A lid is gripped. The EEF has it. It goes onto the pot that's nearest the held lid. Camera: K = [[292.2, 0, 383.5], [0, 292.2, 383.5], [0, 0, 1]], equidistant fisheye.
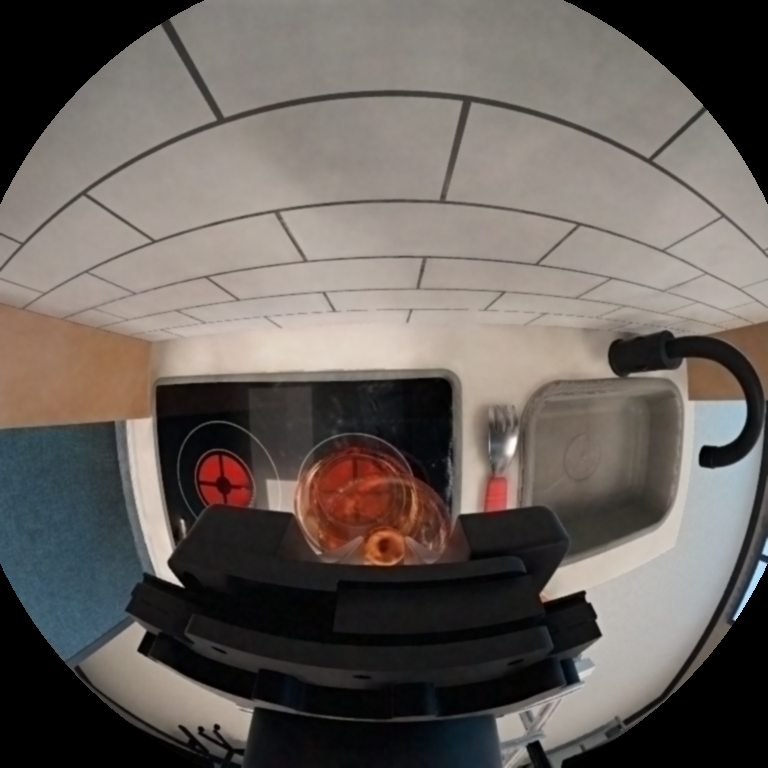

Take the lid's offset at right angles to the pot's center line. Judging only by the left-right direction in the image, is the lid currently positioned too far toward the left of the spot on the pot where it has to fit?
No

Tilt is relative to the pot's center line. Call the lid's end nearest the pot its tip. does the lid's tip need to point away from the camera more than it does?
no

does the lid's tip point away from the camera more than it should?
yes

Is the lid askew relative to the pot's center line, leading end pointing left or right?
Right

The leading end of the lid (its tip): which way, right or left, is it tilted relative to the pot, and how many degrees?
Right, 2°

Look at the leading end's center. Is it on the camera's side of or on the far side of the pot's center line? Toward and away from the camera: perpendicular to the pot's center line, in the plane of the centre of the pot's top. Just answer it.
Far side

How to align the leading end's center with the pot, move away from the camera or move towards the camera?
Towards

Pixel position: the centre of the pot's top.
(357, 510)

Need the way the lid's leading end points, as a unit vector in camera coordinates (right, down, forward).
[0.02, 0.24, 0.97]

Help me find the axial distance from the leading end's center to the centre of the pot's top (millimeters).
19.3

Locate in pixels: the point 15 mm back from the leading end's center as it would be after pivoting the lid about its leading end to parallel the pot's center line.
(384, 547)

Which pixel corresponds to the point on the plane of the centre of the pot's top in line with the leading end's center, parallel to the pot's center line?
(384, 523)
